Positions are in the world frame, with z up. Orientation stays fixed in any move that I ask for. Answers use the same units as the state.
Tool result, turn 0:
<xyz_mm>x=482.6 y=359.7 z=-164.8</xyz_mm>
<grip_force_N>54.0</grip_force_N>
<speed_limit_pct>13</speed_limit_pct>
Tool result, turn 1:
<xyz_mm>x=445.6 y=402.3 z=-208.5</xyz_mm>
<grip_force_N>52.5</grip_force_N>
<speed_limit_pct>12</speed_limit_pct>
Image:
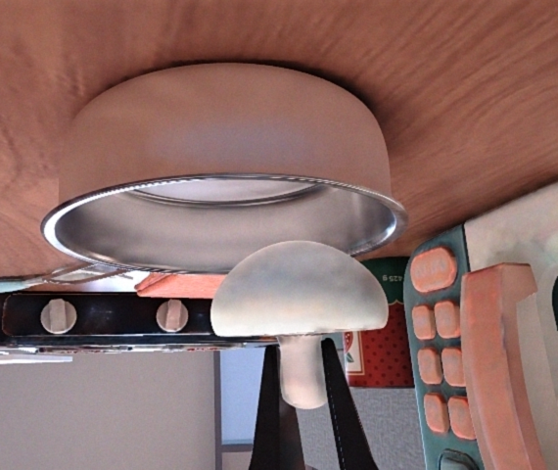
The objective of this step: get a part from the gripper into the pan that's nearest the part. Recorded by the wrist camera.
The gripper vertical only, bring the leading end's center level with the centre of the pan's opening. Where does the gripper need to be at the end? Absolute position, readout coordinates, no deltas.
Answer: x=445.6 y=402.3 z=-210.8
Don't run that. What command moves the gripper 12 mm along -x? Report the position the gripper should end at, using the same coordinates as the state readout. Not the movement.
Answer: x=433.6 y=402.3 z=-208.5
